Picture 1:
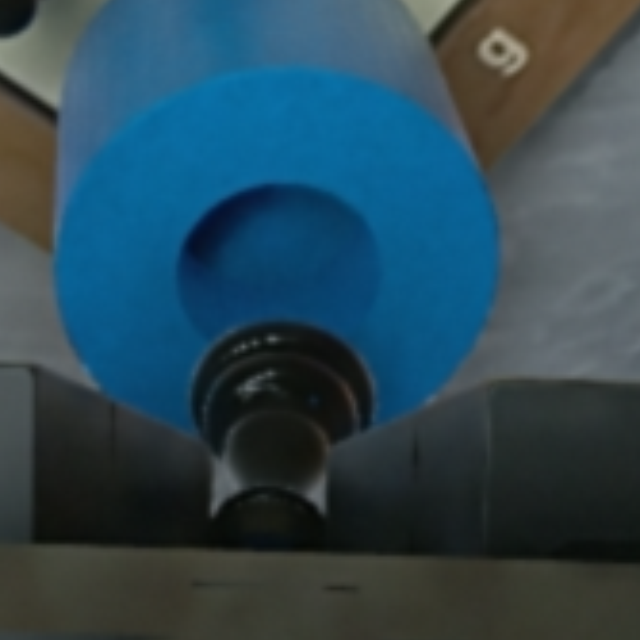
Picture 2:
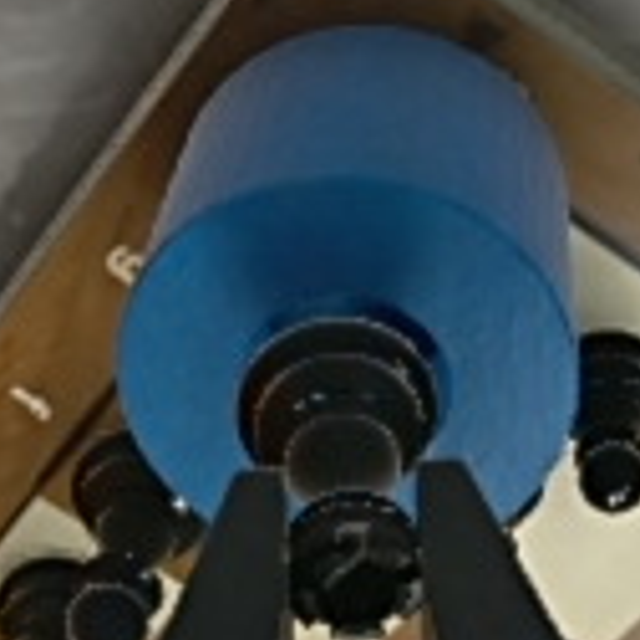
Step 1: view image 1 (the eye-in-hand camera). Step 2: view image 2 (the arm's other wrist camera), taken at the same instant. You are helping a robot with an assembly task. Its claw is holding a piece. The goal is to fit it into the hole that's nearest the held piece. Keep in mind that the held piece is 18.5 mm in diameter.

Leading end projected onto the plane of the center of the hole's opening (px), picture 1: [273, 329]
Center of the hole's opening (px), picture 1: [279, 275]
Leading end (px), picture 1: [283, 391]
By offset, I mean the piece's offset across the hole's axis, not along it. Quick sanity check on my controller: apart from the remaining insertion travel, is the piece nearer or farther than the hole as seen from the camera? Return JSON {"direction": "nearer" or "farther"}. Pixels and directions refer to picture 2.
{"direction": "nearer"}
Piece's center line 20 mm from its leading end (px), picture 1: [270, 518]
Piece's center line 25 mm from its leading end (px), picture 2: [352, 566]
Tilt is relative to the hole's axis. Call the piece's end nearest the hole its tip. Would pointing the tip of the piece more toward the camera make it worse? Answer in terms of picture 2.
No
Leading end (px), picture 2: [335, 401]
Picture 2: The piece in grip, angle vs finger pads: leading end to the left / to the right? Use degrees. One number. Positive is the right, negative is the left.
-2
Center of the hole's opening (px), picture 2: [344, 387]
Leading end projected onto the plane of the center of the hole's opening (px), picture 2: [346, 331]
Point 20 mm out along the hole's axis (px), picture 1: [297, 378]
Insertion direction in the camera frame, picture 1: [-0.07, -0.45, 0.89]
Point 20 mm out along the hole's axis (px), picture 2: [325, 511]
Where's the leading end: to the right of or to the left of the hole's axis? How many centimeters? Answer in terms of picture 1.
Left, 0.2 cm
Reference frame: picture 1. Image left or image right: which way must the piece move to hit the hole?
Image right
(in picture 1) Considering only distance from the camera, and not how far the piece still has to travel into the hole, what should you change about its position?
Move it closer to the camera
